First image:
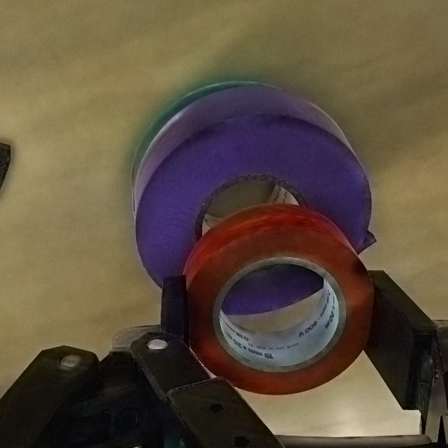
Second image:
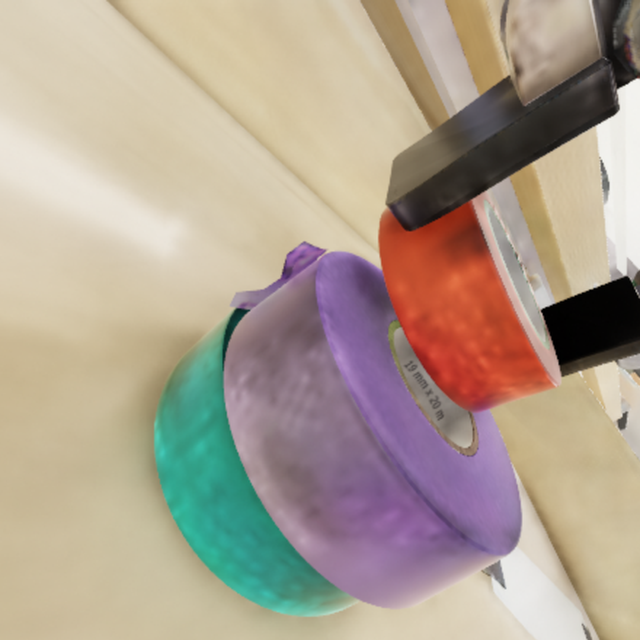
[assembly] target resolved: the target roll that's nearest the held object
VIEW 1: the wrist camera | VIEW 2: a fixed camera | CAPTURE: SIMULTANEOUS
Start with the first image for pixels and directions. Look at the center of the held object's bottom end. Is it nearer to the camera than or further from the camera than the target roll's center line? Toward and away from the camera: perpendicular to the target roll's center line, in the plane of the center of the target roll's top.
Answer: further

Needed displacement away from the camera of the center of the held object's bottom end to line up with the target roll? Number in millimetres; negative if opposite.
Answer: -15.9

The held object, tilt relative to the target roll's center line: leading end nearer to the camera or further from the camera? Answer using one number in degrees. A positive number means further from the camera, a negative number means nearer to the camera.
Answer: 13
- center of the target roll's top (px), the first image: (251, 227)
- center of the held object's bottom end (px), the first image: (268, 285)
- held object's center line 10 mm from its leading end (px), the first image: (274, 300)
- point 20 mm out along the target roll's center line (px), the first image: (263, 266)
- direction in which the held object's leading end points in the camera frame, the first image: [0.03, -0.33, 0.94]
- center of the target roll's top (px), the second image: (437, 382)
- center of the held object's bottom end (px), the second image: (444, 309)
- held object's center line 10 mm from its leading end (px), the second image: (482, 293)
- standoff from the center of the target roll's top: 9.0 mm
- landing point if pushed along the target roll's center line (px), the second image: (415, 329)
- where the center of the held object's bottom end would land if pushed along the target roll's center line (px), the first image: (263, 267)
